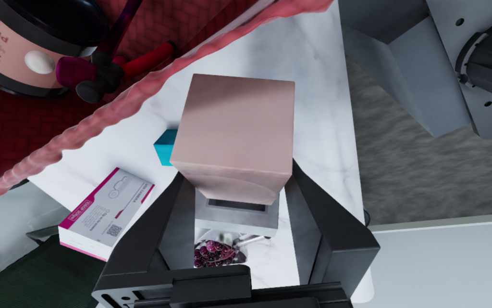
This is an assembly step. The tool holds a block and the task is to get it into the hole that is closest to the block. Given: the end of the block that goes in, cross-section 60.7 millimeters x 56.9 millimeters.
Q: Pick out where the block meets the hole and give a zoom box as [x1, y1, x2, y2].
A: [90, 0, 320, 230]
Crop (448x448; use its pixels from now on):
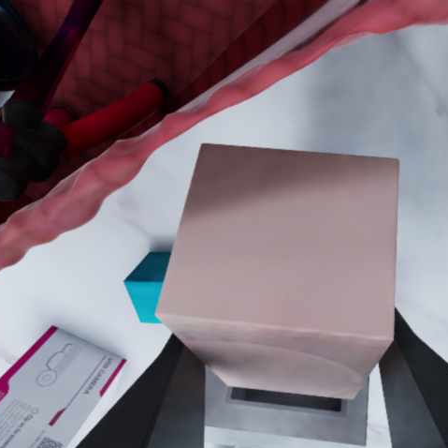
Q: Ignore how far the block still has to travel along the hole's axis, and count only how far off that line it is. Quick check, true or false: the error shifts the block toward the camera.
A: True
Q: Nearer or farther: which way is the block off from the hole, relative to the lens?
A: Nearer
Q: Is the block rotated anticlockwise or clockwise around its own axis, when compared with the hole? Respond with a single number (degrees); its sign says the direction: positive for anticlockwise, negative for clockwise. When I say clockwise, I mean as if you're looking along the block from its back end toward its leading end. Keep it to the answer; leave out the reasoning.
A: 1
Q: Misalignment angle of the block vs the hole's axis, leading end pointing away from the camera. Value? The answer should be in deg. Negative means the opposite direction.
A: 9
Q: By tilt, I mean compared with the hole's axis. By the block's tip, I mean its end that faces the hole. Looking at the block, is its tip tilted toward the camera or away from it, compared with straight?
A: away
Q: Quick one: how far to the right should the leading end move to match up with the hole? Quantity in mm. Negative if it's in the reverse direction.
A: -4
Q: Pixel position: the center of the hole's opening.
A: (292, 356)
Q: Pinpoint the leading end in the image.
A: (296, 336)
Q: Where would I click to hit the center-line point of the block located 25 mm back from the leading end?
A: (295, 319)
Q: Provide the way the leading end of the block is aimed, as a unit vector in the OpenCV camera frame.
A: [0.01, 0.38, 0.93]
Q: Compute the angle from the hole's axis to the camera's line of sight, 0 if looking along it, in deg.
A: 24
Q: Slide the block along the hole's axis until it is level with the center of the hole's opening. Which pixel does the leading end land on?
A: (300, 364)
